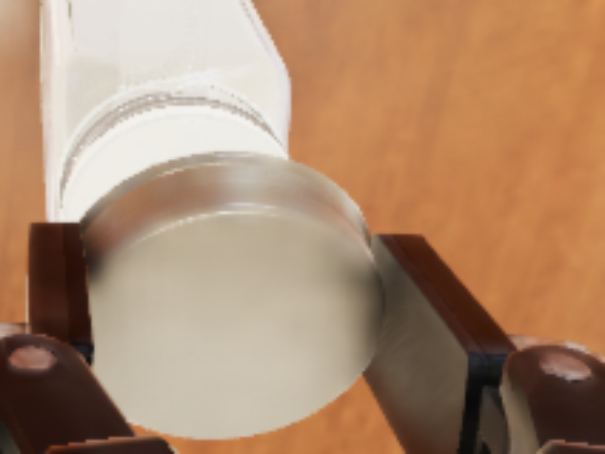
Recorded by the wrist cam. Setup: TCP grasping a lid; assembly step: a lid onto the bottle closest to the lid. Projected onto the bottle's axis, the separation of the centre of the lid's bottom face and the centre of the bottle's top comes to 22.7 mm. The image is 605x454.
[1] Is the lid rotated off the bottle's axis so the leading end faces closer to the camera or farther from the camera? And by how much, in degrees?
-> closer, 9 deg
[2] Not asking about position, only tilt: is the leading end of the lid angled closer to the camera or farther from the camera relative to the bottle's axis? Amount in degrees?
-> closer, 9 deg
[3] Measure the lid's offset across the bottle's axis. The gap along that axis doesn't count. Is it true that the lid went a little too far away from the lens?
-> No
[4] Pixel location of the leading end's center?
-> (213, 276)
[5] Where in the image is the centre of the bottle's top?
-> (184, 228)
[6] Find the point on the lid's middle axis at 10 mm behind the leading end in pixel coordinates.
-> (224, 324)
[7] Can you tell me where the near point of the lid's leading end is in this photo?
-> (179, 153)
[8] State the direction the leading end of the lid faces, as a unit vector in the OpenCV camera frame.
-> [0.00, -0.56, 0.83]
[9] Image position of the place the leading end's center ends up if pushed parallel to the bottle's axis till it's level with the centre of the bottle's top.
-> (192, 202)
